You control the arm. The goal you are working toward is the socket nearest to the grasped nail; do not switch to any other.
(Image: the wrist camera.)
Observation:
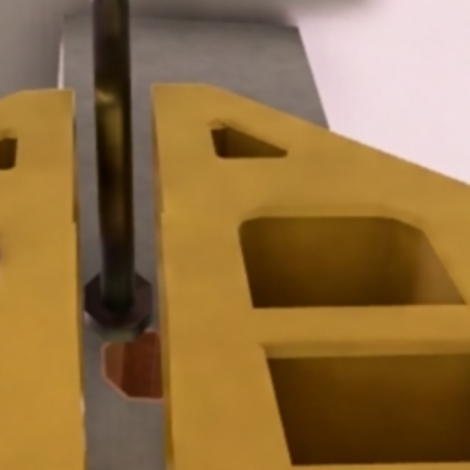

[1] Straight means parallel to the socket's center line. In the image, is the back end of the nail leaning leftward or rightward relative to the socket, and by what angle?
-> Leftward, 4.8°
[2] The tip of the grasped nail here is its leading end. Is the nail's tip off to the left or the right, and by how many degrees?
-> The right, 4.8°
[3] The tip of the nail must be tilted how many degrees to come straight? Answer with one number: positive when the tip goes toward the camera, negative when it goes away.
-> +5.0°
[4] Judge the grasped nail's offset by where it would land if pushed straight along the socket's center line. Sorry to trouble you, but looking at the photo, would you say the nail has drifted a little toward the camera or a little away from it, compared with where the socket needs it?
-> toward
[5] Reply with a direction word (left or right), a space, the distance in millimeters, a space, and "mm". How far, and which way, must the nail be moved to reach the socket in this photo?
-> right 2 mm
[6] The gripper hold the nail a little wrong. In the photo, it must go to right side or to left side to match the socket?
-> Right side
